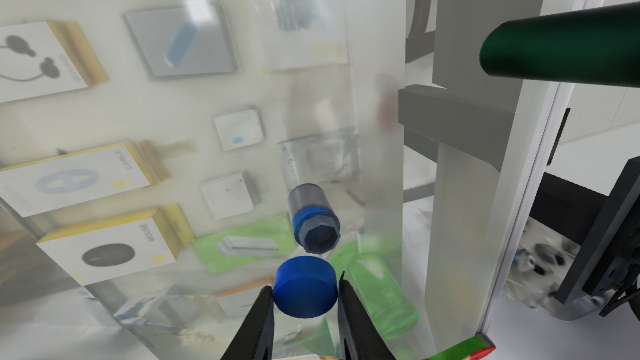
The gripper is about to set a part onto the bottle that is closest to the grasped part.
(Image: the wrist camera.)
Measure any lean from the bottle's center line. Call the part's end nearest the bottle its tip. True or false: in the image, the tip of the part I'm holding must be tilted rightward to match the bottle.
False

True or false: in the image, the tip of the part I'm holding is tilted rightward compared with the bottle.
True

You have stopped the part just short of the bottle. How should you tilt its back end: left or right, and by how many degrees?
Right, 12°

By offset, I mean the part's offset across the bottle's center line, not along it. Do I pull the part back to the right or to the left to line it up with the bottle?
right

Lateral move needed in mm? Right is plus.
11.8 mm

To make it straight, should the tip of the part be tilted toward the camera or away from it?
The tip should be tilted 3° toward the camera.

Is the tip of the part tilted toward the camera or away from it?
away
